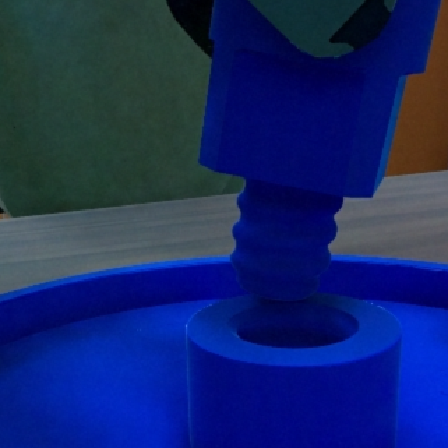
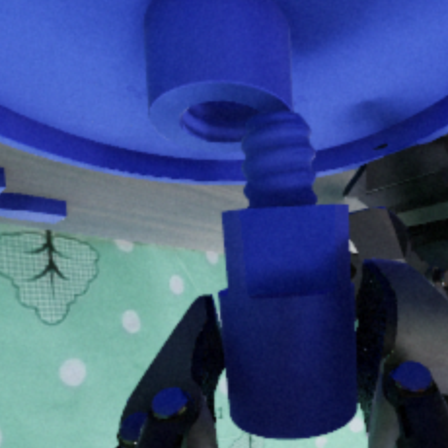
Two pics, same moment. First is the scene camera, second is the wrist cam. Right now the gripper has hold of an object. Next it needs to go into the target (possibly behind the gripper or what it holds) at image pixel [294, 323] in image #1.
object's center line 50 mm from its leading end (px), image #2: (286, 289)
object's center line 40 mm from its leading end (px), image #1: (309, 102)
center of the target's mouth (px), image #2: (224, 124)
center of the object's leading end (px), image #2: (275, 119)
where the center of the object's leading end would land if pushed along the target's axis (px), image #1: (275, 297)
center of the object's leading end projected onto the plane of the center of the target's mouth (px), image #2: (275, 112)
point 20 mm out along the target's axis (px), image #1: (295, 227)

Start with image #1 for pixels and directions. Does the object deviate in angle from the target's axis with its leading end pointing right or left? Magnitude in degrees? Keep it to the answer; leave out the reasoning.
left, 10°
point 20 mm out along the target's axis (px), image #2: (227, 190)
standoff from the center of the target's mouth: 2.1 mm
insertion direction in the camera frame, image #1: [0.02, 0.93, 0.37]

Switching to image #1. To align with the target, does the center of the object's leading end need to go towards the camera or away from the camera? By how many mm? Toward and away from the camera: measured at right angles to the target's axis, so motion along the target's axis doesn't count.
towards, 16.5 mm

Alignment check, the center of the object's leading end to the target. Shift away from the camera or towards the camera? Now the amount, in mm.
towards, 16.5 mm
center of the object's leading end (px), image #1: (275, 288)

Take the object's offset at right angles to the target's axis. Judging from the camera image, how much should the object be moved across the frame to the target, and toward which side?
4.1 mm toward the right
